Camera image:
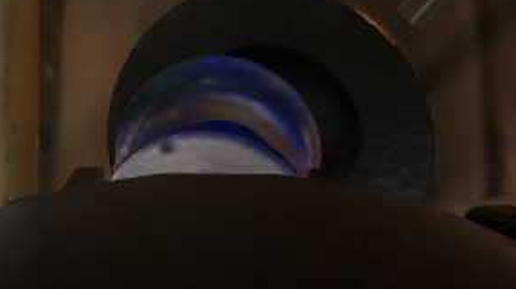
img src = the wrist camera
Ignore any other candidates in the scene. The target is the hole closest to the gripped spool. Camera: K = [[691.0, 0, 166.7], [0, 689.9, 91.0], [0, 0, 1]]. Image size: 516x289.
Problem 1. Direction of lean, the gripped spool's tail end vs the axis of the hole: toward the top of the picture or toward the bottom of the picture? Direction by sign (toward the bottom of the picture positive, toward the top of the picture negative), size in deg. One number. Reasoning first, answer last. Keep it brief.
Leading end at [213, 160]
10 mm back along its center line: [213, 174]
If it were straight, that would be at [204, 170]
The difference has a component of 4.2 px toward the bottom of the picture
At about 3.78 px/mm, that's 4.2 / 3.78 = 1.1 mm
Its tail end leans asin(1.1 / 10) = 6° that way, so its leading end points toward the top of the picture
Final answer: +6
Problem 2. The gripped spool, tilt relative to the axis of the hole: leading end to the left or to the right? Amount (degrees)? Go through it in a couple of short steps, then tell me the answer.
Leading end at [213, 160]
10 mm back along its center line: [213, 174]
If it were straight, that would be at [204, 170]
The difference has a component of 8.6 px to the right
At about 3.81 px/mm, that's 8.6 / 3.81 = 2.3 mm
Its tail end leans asin(2.3 / 10) = 13° that way, so its leading end points to the left
Final answer: left, 13 degrees
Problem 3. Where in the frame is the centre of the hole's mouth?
[259, 147]
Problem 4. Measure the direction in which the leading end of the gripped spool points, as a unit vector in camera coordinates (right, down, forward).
[0.07, -0.26, 0.96]
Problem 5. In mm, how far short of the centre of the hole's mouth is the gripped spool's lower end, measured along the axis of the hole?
18.2 mm
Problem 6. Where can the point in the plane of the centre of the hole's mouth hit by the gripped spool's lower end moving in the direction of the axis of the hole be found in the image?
[227, 145]
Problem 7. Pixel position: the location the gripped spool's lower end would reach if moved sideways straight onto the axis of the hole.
[247, 162]
